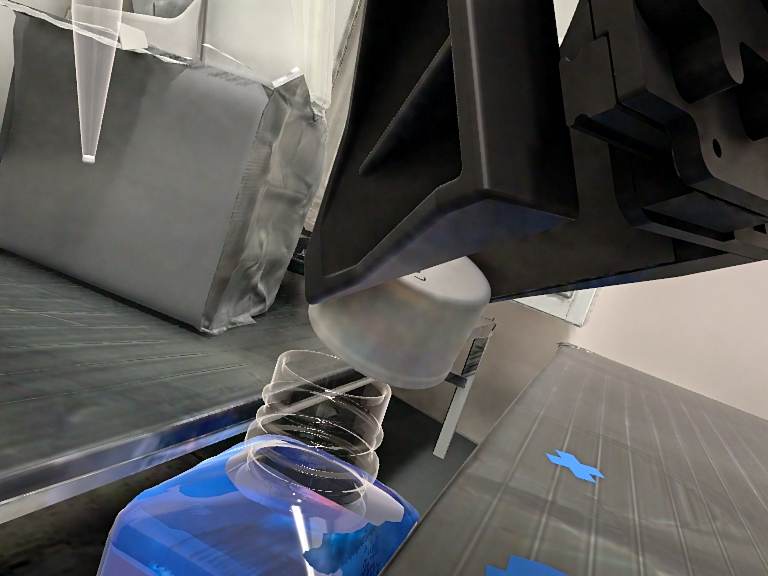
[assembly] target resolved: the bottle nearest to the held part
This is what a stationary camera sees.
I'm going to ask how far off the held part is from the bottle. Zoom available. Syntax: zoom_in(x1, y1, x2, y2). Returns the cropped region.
zoom_in(220, 210, 520, 510)
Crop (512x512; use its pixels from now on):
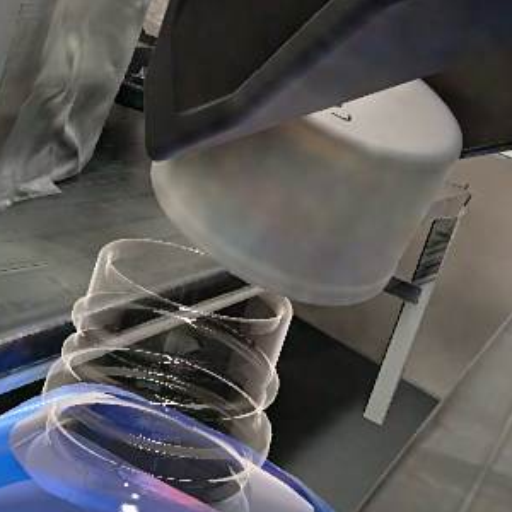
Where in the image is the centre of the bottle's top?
[197, 276]
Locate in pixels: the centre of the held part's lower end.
[273, 214]
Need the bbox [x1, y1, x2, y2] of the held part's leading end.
[150, 135, 389, 307]
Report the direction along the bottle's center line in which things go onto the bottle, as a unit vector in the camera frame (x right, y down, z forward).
[-0.32, 0.94, 0.14]
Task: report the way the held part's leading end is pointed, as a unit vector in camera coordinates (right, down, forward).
[-0.42, 0.80, 0.43]
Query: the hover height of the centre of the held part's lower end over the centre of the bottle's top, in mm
15.3
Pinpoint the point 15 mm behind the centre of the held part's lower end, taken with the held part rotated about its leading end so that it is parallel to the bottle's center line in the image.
[304, 123]
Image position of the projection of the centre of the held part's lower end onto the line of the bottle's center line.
[227, 189]
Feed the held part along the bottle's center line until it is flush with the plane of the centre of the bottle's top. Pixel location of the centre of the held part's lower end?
[241, 304]
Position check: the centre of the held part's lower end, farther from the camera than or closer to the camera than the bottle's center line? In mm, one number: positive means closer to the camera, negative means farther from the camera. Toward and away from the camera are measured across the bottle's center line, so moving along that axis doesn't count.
6.5
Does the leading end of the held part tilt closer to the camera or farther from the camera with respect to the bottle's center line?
farther
